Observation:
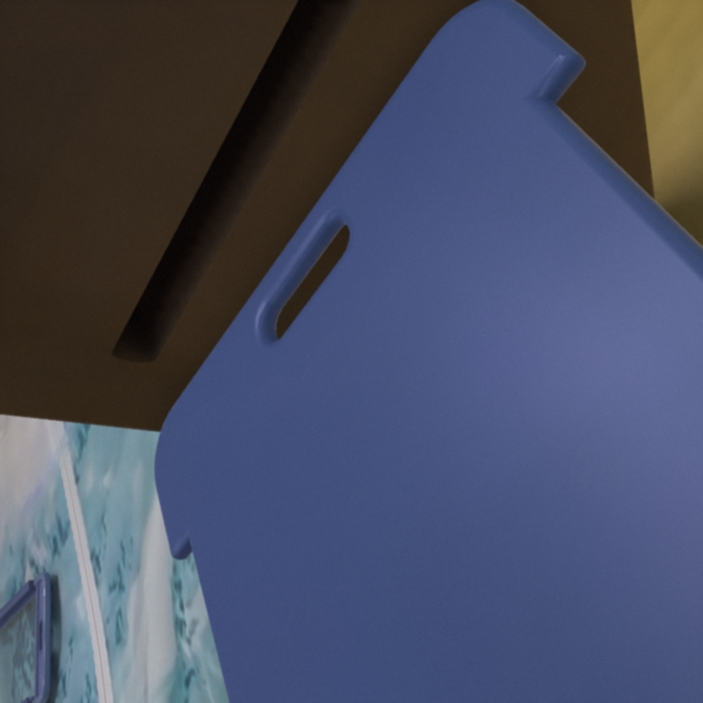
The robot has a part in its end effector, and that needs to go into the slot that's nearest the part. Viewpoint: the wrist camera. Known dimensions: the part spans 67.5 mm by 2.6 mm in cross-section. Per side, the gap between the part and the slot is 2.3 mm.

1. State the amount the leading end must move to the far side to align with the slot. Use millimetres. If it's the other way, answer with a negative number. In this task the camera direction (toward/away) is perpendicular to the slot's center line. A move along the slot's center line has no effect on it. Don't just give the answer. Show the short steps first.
Leading end at [292, 246], slot at [234, 173]
Gap along the axis ≈ 24.2 mm
Pushed straight in, it lands at [236, 132]
Its miss has a component of 36.0 px to the near side
Scale that way ≈ 6.41 px/mm
Offset = 36.0 / 6.41 = 5.6 mm
Answer: 5.6

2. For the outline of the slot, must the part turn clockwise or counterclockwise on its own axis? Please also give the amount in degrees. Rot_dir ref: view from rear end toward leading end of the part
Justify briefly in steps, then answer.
Across its leading end, its midline runs from [168, 421] to [455, 17]
Matched to the slot, that would run from [184, 423] to [439, 7]
So it's rolled about 4° clockwise
Answer: Counterclockwise, 4°

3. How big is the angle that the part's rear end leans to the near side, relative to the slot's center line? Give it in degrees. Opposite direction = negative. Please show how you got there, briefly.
If it were straight, the part would be seen about 42° from end-on
It's seen about 40° from end-on
Its rear end leans 42 - 40 = 2° to the near side, so its leading end points to the far side
Answer: 2
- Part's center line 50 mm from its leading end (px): [490, 658]
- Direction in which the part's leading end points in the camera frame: [-0.33, -0.67, 0.66]
